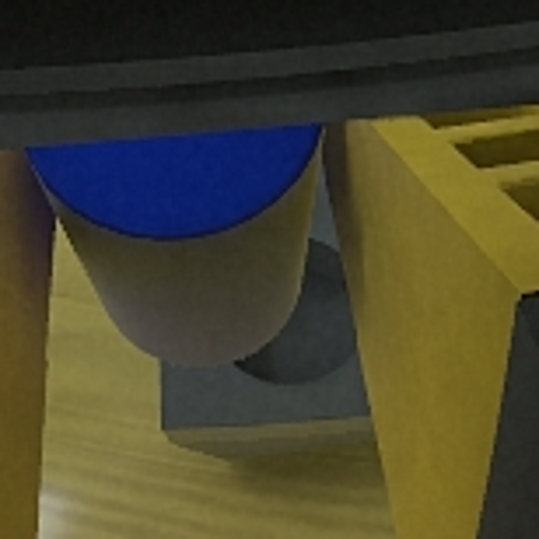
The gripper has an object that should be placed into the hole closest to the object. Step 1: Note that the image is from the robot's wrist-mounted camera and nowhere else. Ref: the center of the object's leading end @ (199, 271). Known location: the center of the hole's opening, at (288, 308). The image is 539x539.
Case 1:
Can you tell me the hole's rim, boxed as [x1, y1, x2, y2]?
[209, 235, 368, 384]
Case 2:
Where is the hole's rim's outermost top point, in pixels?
(286, 235)
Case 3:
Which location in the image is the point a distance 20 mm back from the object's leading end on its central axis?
(192, 225)
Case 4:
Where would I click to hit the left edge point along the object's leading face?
(98, 269)
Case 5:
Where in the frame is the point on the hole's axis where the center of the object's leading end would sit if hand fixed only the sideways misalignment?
(299, 206)
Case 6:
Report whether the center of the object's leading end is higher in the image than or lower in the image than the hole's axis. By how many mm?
9.8 mm lower
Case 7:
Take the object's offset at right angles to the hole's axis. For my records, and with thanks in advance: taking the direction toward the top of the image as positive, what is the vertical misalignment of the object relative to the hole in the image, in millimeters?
-9.8 mm
